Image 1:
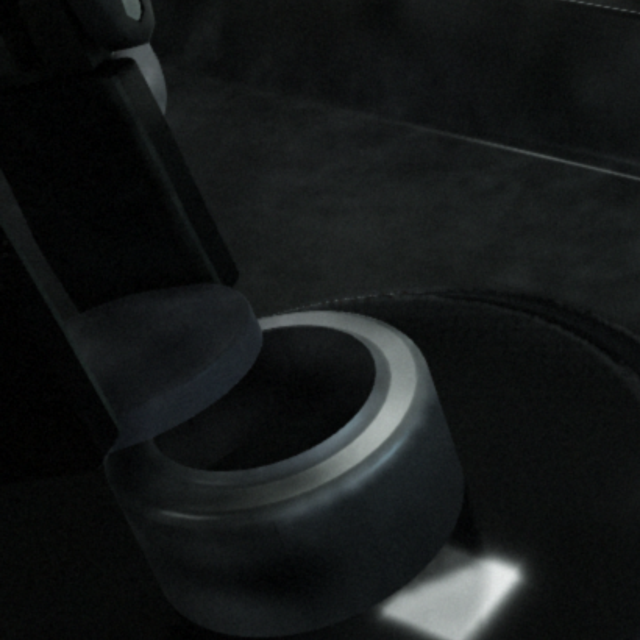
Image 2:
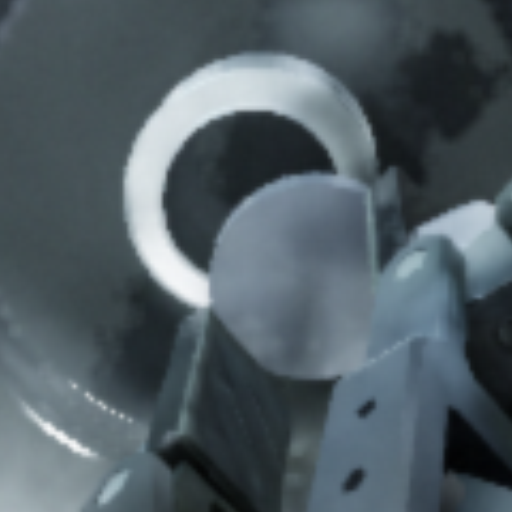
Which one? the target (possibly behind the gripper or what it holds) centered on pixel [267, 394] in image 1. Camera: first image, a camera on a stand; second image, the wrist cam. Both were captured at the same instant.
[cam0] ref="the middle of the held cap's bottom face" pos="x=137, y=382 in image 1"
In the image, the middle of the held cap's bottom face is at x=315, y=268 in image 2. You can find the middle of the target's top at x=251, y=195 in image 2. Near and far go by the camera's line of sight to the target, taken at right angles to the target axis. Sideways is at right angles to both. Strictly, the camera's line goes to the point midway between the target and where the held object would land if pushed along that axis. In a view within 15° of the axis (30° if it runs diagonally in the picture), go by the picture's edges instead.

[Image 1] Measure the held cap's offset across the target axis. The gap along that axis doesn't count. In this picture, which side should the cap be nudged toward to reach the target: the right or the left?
It should be nudged toward the right.
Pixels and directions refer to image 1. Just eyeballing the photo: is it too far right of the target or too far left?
It's too far left.
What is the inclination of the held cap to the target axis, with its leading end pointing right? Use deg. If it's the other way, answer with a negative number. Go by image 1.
3
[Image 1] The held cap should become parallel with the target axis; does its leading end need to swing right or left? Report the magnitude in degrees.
left, 3°
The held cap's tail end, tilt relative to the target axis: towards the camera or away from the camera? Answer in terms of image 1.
away
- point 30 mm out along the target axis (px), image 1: x=198, y=222
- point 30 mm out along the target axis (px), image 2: x=238, y=239
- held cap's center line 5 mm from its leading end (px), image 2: x=314, y=282
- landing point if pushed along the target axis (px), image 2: x=315, y=260
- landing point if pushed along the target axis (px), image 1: x=149, y=407
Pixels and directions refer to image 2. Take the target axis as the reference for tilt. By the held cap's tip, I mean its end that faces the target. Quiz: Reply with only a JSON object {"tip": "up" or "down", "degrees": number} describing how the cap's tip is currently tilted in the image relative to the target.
{"tip": "up", "degrees": 10}
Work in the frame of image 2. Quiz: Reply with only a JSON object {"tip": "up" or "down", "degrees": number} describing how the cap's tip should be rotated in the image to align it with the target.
{"tip": "down", "degrees": 10}
